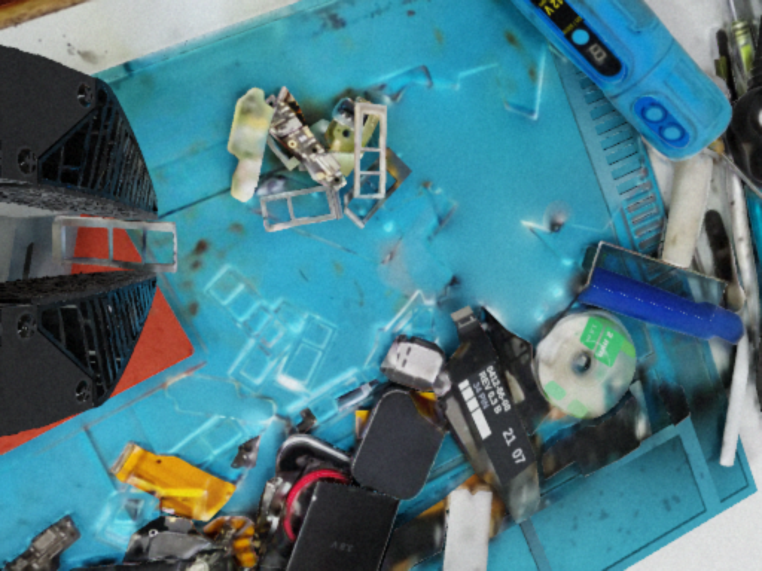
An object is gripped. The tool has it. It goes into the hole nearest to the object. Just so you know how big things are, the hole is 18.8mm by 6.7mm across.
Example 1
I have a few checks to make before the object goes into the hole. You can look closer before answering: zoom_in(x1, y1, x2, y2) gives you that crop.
zoom_in(0, 100, 280, 380)
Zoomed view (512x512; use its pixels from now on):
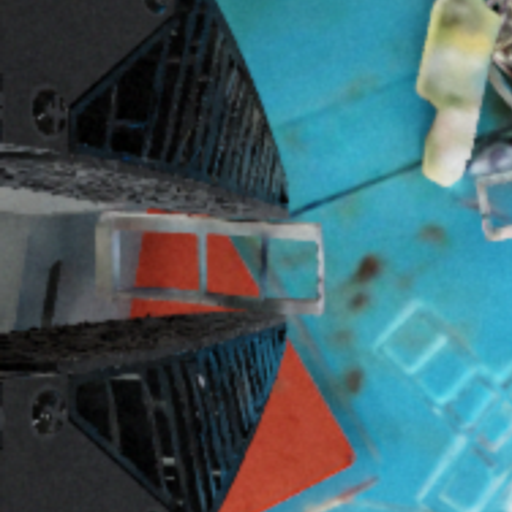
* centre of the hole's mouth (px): (47, 318)
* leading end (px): (97, 254)
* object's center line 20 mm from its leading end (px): (221, 263)
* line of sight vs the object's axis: 61°
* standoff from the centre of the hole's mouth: 5.6 mm
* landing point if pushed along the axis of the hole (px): (59, 248)
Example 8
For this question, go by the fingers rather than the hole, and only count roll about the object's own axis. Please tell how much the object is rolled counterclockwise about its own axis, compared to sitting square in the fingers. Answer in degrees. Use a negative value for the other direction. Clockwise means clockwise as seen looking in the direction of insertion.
4
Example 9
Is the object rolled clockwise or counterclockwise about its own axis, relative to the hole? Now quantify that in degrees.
2° counterclockwise
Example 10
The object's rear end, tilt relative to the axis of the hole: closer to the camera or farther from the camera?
closer
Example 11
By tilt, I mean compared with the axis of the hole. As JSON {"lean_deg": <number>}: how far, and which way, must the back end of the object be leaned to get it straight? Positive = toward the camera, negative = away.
{"lean_deg": -18}
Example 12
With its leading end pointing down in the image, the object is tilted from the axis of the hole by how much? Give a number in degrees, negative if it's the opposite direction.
5
